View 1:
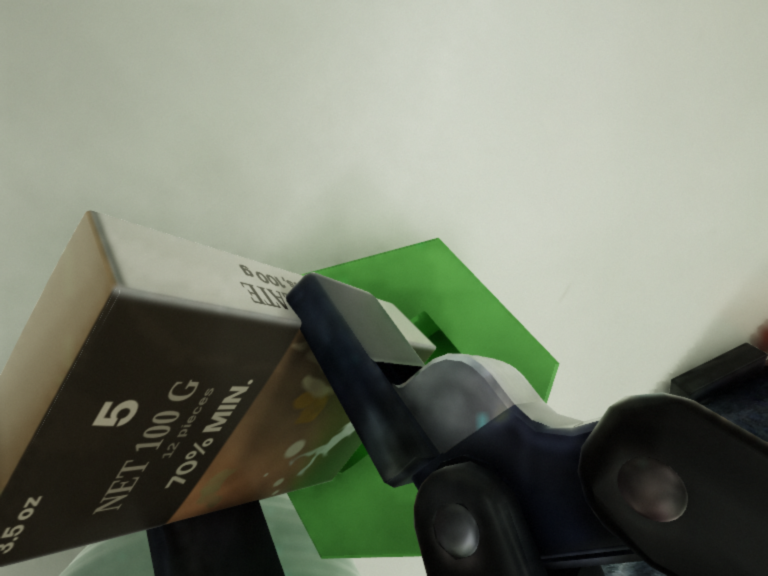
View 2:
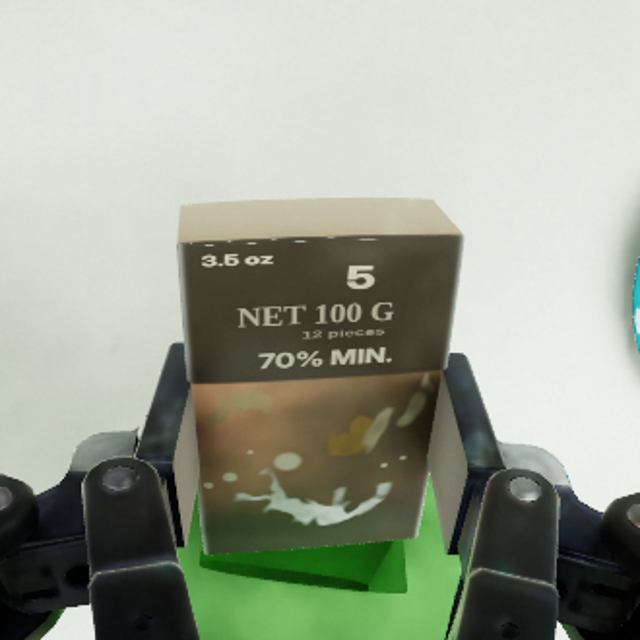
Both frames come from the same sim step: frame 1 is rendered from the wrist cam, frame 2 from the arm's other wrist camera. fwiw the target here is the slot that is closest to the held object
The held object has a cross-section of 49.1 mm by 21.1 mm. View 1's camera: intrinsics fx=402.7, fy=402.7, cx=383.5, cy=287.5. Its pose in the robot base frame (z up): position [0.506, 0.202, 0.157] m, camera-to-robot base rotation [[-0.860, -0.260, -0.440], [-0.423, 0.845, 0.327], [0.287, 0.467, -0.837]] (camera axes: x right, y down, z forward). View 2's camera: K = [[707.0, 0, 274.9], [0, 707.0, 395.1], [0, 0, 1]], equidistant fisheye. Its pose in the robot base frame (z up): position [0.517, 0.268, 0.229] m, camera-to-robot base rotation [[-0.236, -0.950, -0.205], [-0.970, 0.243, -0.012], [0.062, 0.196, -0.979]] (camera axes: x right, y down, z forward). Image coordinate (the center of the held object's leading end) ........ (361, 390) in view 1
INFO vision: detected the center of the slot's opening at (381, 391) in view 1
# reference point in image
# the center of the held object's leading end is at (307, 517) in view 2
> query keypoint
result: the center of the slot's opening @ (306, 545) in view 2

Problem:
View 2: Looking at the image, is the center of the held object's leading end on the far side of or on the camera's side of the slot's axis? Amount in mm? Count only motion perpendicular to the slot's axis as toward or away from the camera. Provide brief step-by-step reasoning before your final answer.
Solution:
View 2: leading end at (307, 517), slot at (306, 545)
View 1: leading end at (361, 390), slot at (381, 391)
Let g be the gap along the axis, d the offset away from view 2's camera, and s the offset to the right in view 2
s ≈ -2.4 mm
In view 2 it looks 6.1 mm out along the axis: 0.58 g + 0.81 d + 0.01 s = 6.1
In view 1 it looks -0.2 mm across the axis (down is positive): -0.93 d - 0.36 s = -0.2
Solving: g = 9.0 mm, d = 1.1 mm
Answer: 1.1 mm to the far side
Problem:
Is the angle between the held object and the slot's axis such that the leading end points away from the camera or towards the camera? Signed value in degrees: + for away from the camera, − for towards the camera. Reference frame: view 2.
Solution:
-5
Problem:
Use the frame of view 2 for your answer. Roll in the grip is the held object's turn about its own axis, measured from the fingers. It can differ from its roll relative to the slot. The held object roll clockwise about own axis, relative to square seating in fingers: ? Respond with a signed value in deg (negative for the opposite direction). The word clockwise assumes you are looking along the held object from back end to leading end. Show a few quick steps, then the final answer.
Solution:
Across its leading end, its midline runs from (202, 524) to (408, 509)
Square in the fingers, that would run from (203, 514) to (410, 519)
So it's rolled about 8° counterclockwise
Answer: -8
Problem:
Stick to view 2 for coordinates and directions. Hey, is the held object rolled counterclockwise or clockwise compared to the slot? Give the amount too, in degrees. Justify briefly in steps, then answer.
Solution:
Across its leading end, its midline runs from (202, 524) to (408, 509)
Matched to the slot, that would run from (203, 515) to (410, 518)
So it's rolled about 8° counterclockwise
Answer: 8 degrees counterclockwise
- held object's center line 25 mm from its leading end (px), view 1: (294, 390)
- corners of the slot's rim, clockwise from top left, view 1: (301, 413), (421, 307), (472, 366), (340, 477)
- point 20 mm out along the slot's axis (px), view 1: (353, 391)
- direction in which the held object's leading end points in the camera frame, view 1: [0.57, 0.20, 0.79]
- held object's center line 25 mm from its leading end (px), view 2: (310, 434)
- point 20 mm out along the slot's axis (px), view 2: (326, 496)
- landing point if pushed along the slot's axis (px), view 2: (299, 538)
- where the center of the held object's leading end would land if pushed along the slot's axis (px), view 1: (373, 390)
